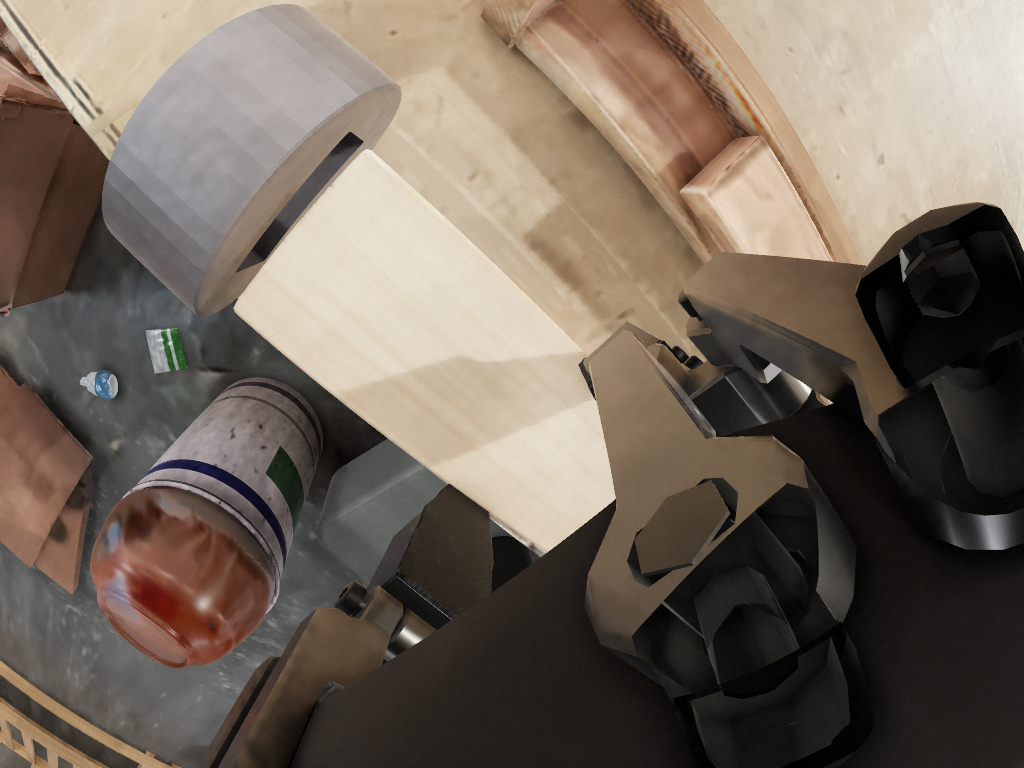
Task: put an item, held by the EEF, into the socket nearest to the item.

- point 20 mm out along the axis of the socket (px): (350,246)
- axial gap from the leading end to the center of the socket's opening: 9.8 mm
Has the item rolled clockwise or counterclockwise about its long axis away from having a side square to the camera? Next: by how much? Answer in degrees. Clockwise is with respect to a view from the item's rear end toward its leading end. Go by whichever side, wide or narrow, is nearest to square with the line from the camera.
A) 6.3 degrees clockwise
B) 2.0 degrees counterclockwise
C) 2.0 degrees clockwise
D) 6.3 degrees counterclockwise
D
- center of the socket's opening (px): (300,202)
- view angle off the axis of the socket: 78.2 degrees
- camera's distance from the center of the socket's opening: 14.4 cm
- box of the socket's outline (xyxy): [234, 130, 364, 273]
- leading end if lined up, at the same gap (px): (324,223)
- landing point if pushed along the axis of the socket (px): (275,203)
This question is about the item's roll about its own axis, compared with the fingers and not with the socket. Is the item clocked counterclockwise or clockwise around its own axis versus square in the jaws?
clockwise
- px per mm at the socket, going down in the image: 3.5
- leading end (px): (303,228)
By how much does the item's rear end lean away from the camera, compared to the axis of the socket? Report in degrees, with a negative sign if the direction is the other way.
-0.7
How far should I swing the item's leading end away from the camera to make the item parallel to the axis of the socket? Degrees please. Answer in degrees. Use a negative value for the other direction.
-0.7
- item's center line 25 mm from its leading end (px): (379,294)
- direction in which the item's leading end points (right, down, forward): [-0.70, -0.62, -0.35]
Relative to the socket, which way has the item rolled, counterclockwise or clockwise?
clockwise
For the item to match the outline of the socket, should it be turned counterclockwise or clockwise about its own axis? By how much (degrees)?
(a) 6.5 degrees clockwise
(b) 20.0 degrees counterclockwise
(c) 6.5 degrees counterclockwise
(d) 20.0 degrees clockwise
c
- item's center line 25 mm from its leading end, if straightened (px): (379,294)
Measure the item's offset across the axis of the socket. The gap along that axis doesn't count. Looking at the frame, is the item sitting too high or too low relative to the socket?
Too low
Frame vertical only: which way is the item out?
Toward the bottom
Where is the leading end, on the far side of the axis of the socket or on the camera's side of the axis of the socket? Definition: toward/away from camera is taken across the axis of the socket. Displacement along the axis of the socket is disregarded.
camera's side
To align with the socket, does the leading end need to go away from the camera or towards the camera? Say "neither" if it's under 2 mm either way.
away
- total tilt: 0.7 degrees
